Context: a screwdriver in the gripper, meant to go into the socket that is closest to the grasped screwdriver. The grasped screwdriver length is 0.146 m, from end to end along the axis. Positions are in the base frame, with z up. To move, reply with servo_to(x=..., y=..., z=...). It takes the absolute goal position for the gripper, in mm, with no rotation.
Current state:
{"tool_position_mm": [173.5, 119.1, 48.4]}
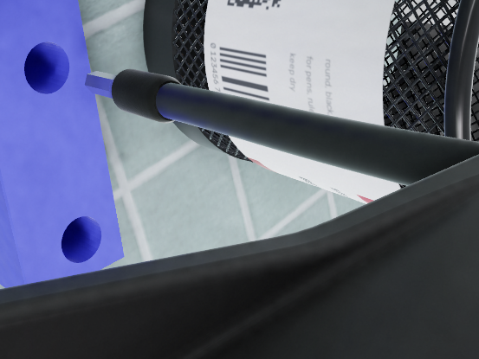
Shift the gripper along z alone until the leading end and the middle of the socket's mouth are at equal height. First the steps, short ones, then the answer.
Now at [173.5, 119.1, 48.4]
Move by [0.0, 0.0, -9.4]
x: 173.5 + 0.0 = 173.5
y: 119.1 + 0.0 = 119.1
z: 48.4 - 9.4 = 39.0
=> servo_to(x=173.5, y=119.1, z=39.0)
